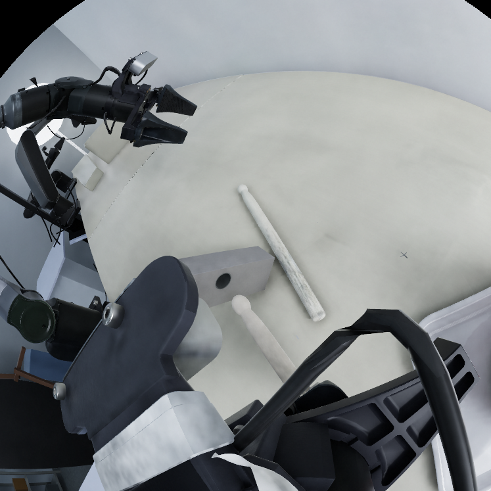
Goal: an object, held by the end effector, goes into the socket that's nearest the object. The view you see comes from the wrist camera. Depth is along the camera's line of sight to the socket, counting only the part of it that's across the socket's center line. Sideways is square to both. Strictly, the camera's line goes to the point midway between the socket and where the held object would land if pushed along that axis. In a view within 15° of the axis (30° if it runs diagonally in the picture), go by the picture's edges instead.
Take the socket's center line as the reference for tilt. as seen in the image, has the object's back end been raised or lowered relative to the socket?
it's been lowered.

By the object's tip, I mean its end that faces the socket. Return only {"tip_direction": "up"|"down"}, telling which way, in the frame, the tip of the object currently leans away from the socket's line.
{"tip_direction": "up"}

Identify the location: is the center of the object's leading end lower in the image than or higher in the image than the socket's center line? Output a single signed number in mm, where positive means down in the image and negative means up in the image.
2.7

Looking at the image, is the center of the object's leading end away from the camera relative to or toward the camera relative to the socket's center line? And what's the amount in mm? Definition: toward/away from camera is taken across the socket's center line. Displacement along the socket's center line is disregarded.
3.1 mm away

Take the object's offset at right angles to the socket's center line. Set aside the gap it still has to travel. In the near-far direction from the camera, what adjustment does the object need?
Move it nearer the camera.
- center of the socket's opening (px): (223, 281)
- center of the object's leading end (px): (235, 296)
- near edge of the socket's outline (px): (219, 277)
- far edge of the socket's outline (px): (227, 284)
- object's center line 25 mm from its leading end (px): (250, 319)
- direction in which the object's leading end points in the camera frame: [-0.56, -0.73, 0.40]
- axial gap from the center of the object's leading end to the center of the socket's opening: 18.9 mm
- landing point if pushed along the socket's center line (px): (222, 284)
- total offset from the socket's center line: 4.1 mm
